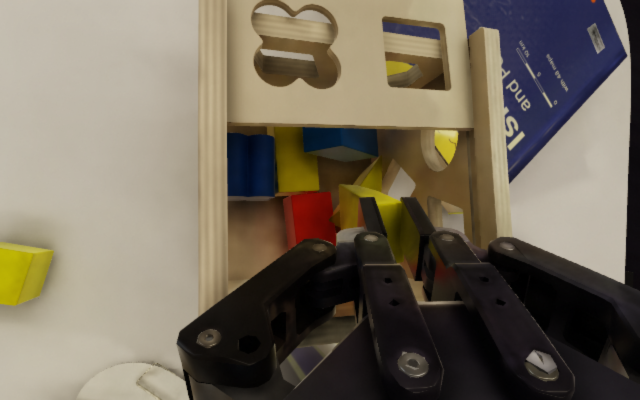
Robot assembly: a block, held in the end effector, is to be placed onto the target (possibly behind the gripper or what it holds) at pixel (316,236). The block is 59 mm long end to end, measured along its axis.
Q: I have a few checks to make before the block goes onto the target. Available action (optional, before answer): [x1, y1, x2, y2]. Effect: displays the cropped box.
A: [210, 80, 480, 350]
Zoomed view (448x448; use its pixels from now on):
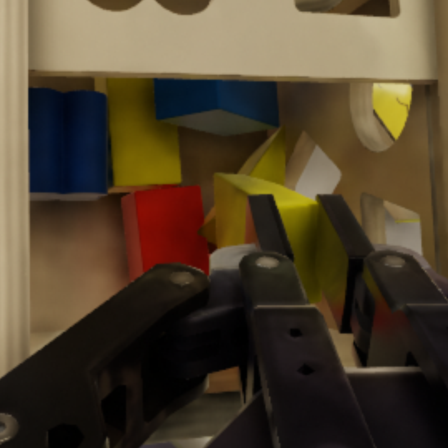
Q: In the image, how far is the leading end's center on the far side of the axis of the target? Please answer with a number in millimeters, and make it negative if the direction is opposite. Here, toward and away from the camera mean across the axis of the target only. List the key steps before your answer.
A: Leading end at (231, 209), target at (176, 259)
Gap along the axis ≈ 27.3 mm
Pushed straight on, it lands at (207, 214)
Its miss has a component of 34.1 px to the far side
Scale that way ≈ 2.32 px/mm
Offset = 34.1 / 2.32 = 14.7 mm
Final answer: 14.7
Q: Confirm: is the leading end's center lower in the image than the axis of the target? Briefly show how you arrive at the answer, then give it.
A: Leading end at (231, 209), target at (176, 259)
Gap along the axis ≈ 27.3 mm
Pushed straight on, it lands at (207, 214)
Its miss has a component of 42.8 px toward the top of the picture
Scale that way ≈ 2.44 px/mm
Offset = 42.8 / 2.44 = 17.5 mm
Final answer: no
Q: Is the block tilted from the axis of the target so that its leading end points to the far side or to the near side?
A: far side
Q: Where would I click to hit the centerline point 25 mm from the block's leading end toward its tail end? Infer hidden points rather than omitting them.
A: (256, 225)
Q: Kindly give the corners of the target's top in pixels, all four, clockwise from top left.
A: (134, 190), (201, 184), (218, 327), (151, 338)
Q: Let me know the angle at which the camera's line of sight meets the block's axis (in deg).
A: 23°
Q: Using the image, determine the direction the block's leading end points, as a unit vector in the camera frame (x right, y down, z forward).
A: [-0.24, -0.20, 0.95]
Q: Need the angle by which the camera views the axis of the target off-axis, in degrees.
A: 17°
